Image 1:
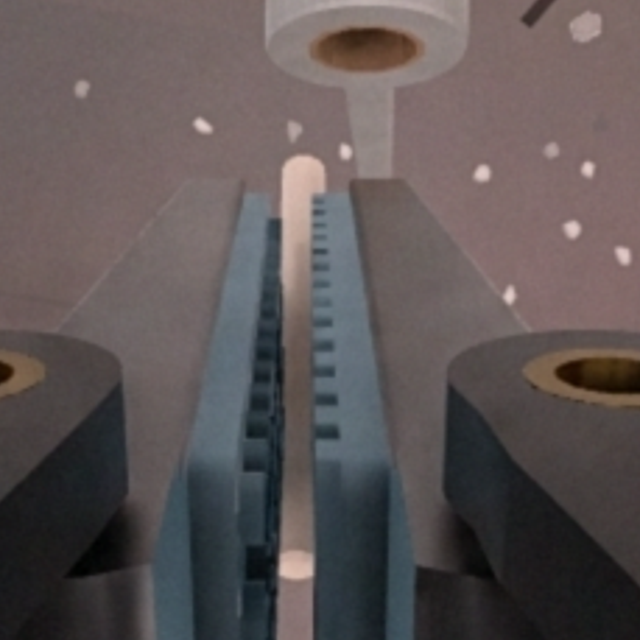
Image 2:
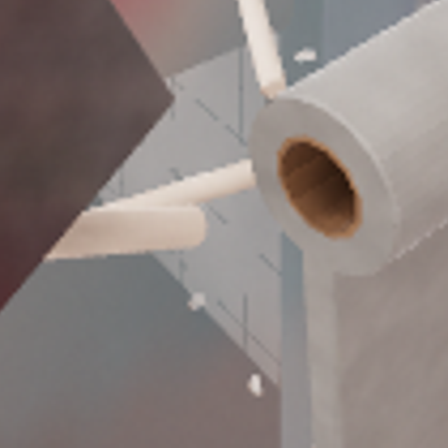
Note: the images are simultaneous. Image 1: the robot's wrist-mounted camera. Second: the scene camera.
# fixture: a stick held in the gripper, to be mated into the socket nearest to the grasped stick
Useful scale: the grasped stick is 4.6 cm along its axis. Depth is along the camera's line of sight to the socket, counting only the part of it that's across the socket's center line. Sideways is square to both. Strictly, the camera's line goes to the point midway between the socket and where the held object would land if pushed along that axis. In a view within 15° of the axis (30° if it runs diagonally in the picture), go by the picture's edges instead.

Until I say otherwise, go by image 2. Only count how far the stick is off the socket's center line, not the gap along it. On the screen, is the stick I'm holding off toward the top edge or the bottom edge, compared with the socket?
top

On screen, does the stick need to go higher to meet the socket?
No

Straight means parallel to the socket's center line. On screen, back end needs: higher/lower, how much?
Lower, 18°

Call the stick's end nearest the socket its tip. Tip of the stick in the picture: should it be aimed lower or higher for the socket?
higher

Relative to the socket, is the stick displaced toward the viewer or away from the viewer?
Away from the viewer

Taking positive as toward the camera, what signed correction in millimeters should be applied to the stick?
+5.4 mm

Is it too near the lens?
No

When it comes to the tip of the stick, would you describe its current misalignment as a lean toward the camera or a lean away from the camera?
Away
